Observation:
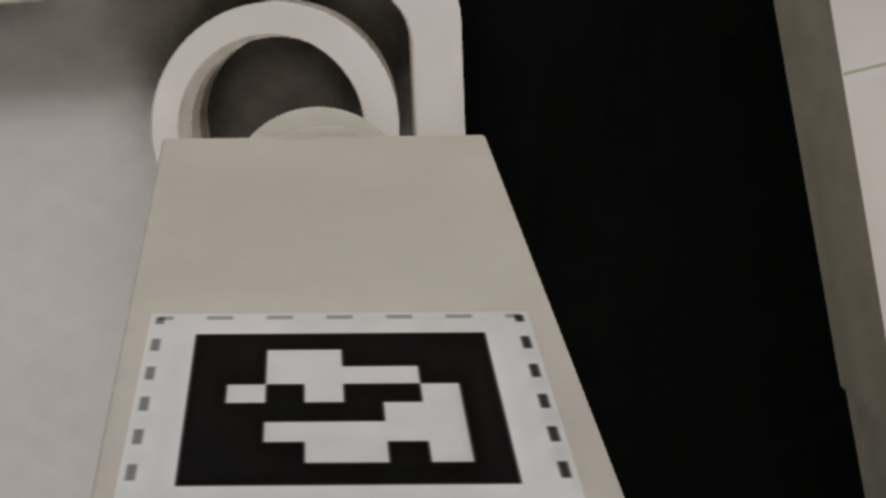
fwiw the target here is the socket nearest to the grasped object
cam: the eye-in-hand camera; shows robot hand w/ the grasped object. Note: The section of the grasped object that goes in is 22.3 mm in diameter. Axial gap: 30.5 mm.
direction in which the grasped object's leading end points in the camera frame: [-0.02, -0.46, 0.89]
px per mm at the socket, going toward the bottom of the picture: 7.7

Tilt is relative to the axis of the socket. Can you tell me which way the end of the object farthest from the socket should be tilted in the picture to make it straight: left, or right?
Left

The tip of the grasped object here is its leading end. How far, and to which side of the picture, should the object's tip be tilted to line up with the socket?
4° to the right

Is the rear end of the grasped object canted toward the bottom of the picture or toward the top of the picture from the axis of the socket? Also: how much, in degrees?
13° down

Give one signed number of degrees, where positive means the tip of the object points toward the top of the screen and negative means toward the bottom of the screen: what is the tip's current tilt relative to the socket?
13
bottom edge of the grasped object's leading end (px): x=316, y=273

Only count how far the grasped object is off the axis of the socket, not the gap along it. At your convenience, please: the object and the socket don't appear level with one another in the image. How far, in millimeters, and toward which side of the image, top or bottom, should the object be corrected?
Toward the top, 3.9 mm

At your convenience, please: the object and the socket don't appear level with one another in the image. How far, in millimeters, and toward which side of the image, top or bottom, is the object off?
Toward the bottom, 3.9 mm
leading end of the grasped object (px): x=317, y=190

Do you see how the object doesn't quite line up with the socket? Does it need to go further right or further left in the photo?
It needs to go further left.

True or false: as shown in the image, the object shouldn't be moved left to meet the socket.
False
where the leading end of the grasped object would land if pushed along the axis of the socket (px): x=327, y=159
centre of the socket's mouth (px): x=271, y=129
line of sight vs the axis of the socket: 7°
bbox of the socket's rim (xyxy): [179, 34, 364, 221]
